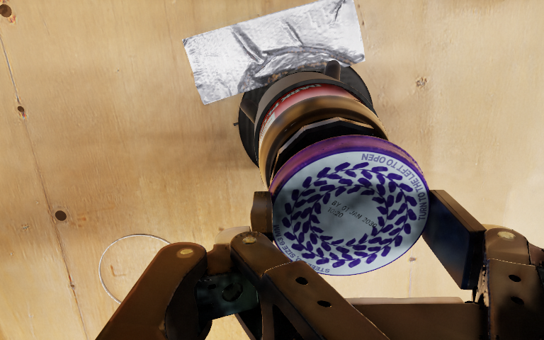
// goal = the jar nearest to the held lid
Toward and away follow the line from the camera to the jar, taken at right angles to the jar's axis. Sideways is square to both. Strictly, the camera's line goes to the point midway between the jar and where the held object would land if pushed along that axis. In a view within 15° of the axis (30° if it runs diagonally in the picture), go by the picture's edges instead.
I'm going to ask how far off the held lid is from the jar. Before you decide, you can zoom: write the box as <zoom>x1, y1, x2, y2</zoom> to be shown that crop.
<zoom>240, 40, 540, 340</zoom>
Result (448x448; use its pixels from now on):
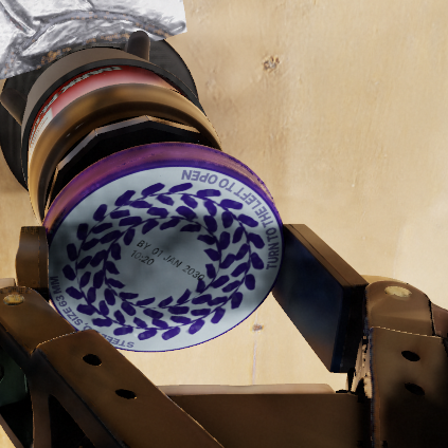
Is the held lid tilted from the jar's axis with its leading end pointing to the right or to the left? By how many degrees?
5° right
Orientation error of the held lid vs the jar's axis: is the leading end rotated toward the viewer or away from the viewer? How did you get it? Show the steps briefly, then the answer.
Leading end at (157, 247)
10 mm back along its center line: (163, 270)
If it were straight, that would be at (164, 262)
The difference has a component of 6.8 px away from the viewer
At about 3.37 px/mm, that's 6.8 / 3.37 = 2.0 mm
Its tail end leans asin(2.0 / 10) = 12° that way, so its leading end points toward the viewer
So: toward
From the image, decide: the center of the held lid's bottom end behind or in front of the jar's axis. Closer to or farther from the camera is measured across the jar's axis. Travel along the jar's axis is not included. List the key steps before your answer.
Leading end at (157, 247), jar at (144, 218)
Gap along the axis ≈ 16.4 mm
Pushed straight on, it lands at (147, 225)
Its miss has a component of 7.3 px away from the viewer
Scale that way ≈ 3.0 px/mm
Offset = 7.3 / 3.0 = 2.4 mm
So: behind
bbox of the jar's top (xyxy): [46, 121, 242, 304]
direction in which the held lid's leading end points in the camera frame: [-0.02, -0.53, 0.85]
